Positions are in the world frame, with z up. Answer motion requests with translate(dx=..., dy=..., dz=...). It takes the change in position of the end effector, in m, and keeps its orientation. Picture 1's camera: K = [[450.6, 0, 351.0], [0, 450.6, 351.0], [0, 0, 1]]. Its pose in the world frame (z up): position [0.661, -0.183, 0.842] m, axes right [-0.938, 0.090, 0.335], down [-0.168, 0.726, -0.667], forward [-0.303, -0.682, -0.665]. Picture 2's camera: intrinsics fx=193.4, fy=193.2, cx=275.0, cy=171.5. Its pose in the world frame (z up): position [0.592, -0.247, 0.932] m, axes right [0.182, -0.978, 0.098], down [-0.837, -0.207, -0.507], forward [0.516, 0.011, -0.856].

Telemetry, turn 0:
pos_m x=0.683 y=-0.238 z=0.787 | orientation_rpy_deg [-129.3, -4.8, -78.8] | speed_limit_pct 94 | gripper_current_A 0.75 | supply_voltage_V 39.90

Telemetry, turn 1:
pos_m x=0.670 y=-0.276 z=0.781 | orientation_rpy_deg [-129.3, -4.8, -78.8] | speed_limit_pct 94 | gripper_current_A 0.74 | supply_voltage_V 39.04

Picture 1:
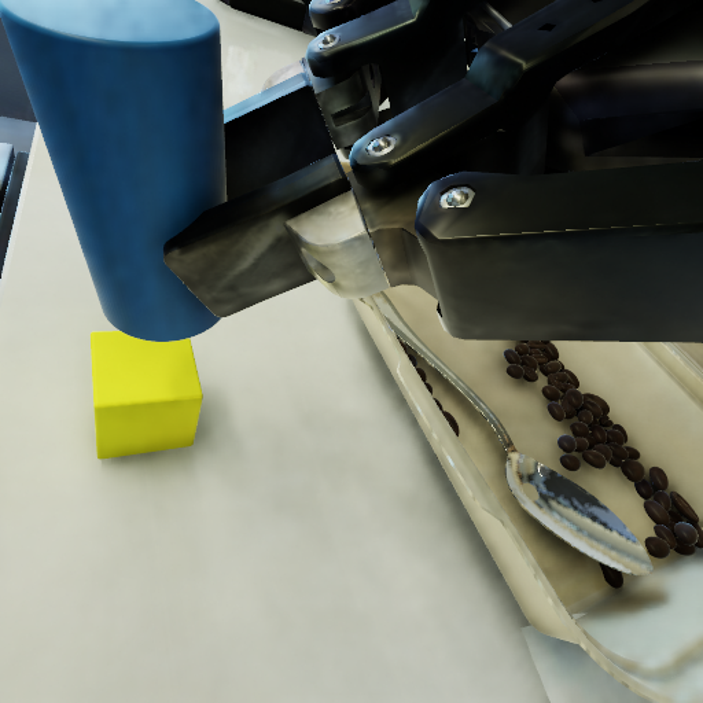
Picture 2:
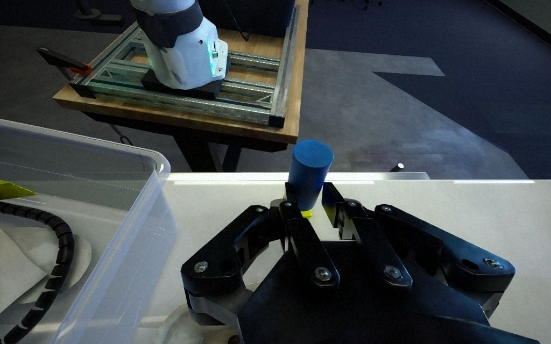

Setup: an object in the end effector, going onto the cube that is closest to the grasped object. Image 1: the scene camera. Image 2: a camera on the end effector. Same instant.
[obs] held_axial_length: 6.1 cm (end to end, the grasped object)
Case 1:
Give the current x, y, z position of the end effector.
x=0.670 y=-0.276 z=0.781

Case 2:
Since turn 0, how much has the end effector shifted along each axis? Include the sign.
x=-0.013 y=-0.038 z=-0.006

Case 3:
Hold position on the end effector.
translate(dx=0.000, dy=0.000, dz=0.000)
